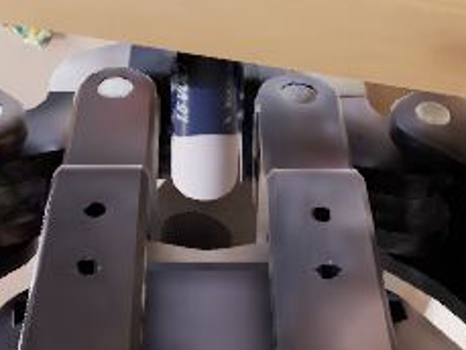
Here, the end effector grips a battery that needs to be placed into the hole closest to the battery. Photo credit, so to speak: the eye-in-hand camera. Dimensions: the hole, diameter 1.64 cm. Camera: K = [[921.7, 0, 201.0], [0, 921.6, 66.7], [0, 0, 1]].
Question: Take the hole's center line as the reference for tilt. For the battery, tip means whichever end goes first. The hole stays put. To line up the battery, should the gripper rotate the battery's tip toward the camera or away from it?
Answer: Rotate the tip 10° toward the camera.

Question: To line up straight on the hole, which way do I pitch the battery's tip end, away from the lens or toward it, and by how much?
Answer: Toward the lens, 10°

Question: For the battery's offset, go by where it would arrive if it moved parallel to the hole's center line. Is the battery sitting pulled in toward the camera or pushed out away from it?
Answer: Pushed out away from the camera, 6 mm.

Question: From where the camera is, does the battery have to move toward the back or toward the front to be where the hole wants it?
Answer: front

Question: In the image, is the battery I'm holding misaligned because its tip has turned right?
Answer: Yes
